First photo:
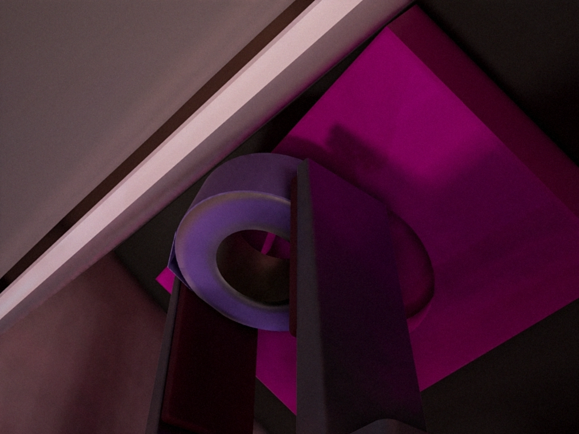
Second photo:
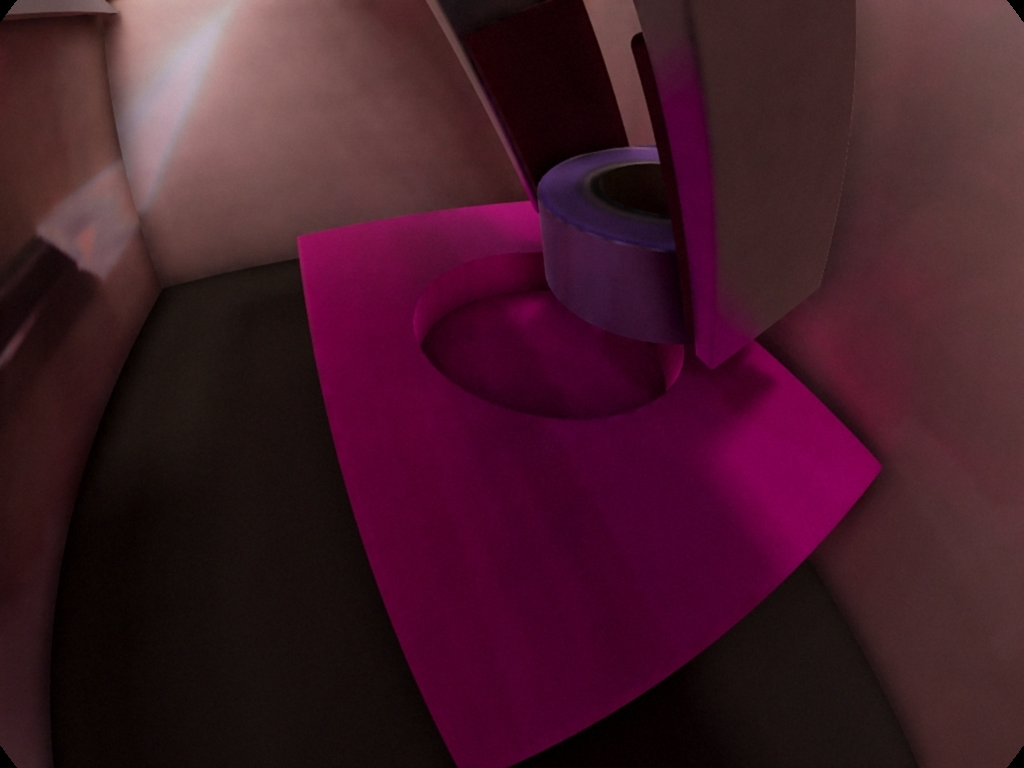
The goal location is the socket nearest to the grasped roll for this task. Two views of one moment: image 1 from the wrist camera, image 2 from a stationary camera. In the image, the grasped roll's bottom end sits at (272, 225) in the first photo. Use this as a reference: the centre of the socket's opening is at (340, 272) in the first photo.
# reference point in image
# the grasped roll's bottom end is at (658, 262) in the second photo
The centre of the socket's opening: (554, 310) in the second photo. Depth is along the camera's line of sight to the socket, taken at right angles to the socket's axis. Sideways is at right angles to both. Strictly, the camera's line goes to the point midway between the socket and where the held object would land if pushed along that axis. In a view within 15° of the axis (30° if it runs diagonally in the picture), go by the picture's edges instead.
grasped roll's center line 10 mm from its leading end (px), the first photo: (262, 249)
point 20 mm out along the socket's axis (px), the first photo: (314, 312)
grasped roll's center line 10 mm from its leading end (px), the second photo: (662, 217)
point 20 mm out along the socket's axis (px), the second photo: (571, 205)
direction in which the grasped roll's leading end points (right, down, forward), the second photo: [0.13, 0.65, 0.75]
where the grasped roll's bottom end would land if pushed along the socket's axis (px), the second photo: (648, 294)
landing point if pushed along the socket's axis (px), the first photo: (283, 212)
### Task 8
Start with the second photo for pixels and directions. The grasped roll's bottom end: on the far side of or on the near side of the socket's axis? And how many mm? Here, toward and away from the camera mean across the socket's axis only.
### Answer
15.0 mm to the far side
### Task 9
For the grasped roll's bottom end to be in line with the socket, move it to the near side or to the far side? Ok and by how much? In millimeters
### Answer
15.0 mm to the near side
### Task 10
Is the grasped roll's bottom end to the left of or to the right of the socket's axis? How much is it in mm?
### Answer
16.7 mm right
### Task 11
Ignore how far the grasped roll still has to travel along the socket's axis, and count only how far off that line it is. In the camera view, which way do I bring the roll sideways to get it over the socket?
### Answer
To the left
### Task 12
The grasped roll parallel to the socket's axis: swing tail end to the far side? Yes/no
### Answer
yes
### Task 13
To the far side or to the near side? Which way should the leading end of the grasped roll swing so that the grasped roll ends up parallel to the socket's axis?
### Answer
near side
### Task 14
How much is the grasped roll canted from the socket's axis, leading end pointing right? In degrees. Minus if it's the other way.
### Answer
+10
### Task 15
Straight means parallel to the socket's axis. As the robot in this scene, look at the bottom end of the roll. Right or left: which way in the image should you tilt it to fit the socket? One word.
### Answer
left
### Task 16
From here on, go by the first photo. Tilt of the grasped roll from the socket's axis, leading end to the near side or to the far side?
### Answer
near side
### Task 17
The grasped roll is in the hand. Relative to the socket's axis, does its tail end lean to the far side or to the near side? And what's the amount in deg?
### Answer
3° to the far side
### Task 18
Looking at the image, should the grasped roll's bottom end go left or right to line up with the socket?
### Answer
right
